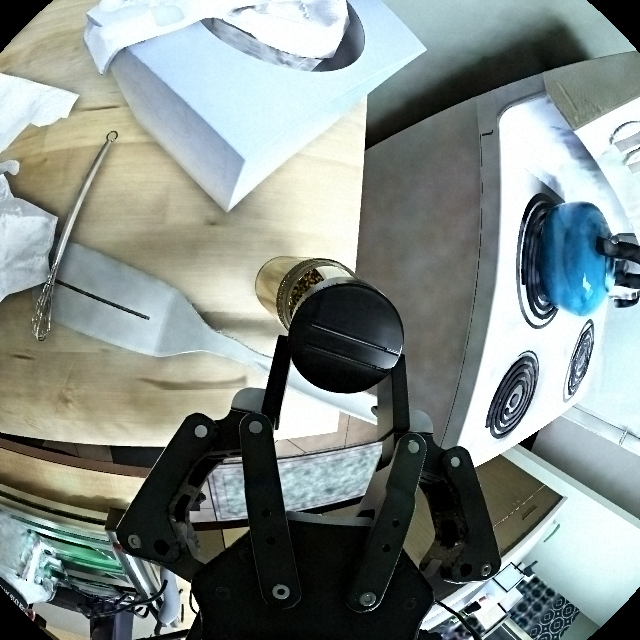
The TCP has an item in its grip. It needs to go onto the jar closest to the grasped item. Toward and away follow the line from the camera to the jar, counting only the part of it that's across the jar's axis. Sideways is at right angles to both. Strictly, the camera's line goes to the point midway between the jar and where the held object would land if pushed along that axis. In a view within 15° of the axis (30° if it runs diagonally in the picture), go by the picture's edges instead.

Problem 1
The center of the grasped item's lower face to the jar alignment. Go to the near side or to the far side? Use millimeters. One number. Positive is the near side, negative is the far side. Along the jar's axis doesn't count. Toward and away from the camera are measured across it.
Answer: 6.5
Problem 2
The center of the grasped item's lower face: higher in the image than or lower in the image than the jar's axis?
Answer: lower
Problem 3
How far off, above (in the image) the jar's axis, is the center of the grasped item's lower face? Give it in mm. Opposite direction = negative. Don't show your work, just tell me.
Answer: -6.5
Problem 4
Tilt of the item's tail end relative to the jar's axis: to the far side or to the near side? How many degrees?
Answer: 17 degrees to the near side
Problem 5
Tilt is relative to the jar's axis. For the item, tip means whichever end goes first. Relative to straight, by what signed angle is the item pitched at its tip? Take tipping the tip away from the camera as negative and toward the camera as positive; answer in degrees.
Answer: -17°
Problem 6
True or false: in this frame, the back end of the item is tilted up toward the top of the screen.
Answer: False
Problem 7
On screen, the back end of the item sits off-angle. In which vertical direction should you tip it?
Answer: Up
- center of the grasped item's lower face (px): (343, 328)
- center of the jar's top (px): (328, 305)
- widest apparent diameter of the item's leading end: 103 px
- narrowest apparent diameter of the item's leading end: 98 px
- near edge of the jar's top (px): (290, 285)
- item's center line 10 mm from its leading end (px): (345, 335)
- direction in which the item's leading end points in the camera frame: [-0.01, -0.27, 0.96]
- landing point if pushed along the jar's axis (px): (332, 322)
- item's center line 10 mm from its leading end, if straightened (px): (352, 333)
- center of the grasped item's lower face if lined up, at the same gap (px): (338, 310)
